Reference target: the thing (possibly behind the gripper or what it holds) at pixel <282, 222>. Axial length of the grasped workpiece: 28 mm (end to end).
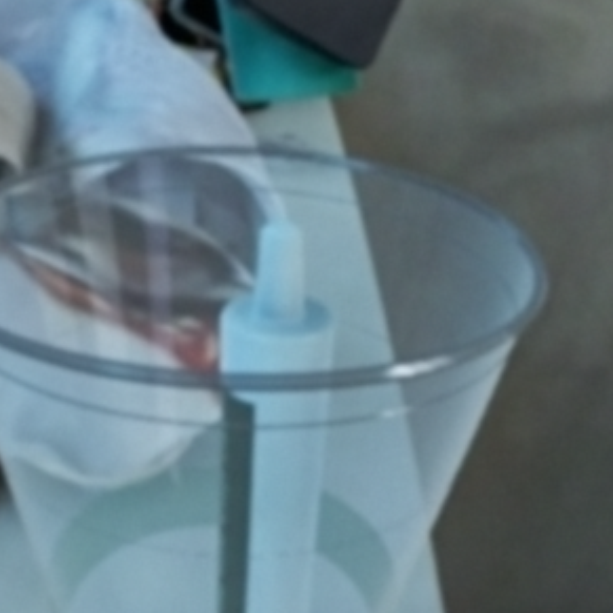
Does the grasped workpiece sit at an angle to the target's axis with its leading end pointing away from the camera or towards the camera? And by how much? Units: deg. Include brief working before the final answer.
Leading end at (297, 96)
10 mm back along its center line: (289, 30)
If it were straight, that would be at (300, 31)
The difference has a component of 1.6 px away from the camera
At about 0.96 px/mm, that's 1.6 / 0.96 = 1.7 mm
Its top leans asin(1.7 / 10) = 10° that way, so its leading end points towards the camera
Answer: towards, 10°
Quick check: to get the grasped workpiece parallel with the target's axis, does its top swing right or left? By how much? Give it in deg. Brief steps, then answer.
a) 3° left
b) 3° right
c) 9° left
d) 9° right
Leading end at (297, 96)
10 mm back along its center line: (289, 30)
If it were straight, that would be at (300, 31)
The difference has a component of 10.5 px left
At about 6.89 px/mm, that's 10.5 / 6.89 = 1.5 mm
Its top leans asin(1.5 / 10) = 9° that way, so its leading end points right
Answer: d
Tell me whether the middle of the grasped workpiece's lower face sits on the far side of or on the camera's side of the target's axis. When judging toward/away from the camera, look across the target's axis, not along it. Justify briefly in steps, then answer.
Leading end at (297, 96), target at (282, 222)
Gap along the axis ≈ 19.1 mm
Pushed straight on, it lands at (292, 215)
Its miss has a component of 7.4 px away from the camera
Scale that way ≈ 2.17 px/mm
Offset = 7.4 / 2.17 = 3.4 mm
Answer: far side
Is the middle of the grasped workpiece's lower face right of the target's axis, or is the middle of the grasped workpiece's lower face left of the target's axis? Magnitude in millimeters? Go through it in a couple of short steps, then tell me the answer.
Leading end at (297, 96), target at (282, 222)
Gap along the axis ≈ 19.1 mm
Pushed straight on, it lands at (292, 215)
Its miss has a component of 9.8 px right
Scale that way ≈ 6.51 px/mm
Offset = 9.8 / 6.51 = 1.5 mm
Answer: right, 1.5 mm
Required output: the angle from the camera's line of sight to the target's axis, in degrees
70°
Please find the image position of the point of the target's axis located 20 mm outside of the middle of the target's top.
(287, 94)
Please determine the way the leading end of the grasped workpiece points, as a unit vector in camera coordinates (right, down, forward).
[0.14, 0.90, 0.41]
